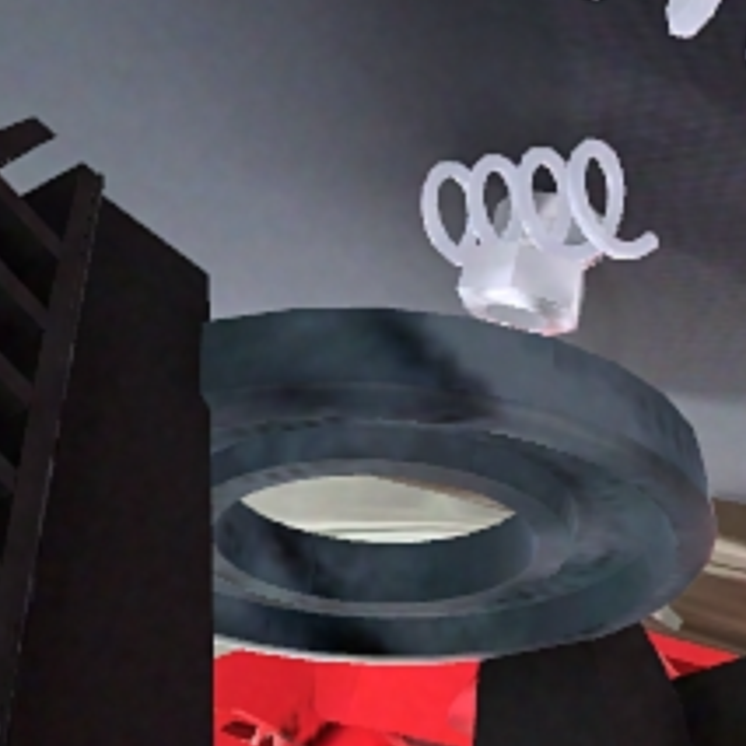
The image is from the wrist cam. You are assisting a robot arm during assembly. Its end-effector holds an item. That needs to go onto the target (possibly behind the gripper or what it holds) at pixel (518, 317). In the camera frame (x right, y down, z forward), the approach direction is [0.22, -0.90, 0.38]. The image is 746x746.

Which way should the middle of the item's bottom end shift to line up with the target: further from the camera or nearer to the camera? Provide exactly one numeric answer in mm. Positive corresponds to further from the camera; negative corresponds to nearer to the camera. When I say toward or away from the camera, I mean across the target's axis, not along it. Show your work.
Leading end at (381, 480), target at (518, 317)
Gap along the axis ≈ 14.7 mm
Pushed straight on, it lands at (429, 294)
Its miss has a component of 1.4 px nearer to the camera
Scale that way ≈ 3.64 px/mm
Offset = 1.4 / 3.64 = 0.4 mm
=> +0.4
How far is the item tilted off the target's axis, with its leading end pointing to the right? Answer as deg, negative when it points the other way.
-10
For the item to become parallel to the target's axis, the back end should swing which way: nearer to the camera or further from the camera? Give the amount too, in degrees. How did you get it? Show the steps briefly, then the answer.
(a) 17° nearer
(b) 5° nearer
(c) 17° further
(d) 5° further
If it were straight, the item would be seen about 82° from end-on
It's seen about 65° from end-on
Its back end leans 82 - 65 = 17° nearer to the camera, so its leading end points further from the camera
=> c
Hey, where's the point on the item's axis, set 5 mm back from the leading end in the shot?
(376, 546)
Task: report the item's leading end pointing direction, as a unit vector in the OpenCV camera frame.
[0.01, -0.78, 0.62]
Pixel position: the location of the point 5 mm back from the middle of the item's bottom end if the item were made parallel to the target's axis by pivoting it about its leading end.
(363, 549)
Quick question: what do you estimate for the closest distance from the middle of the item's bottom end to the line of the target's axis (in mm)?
7.2 mm
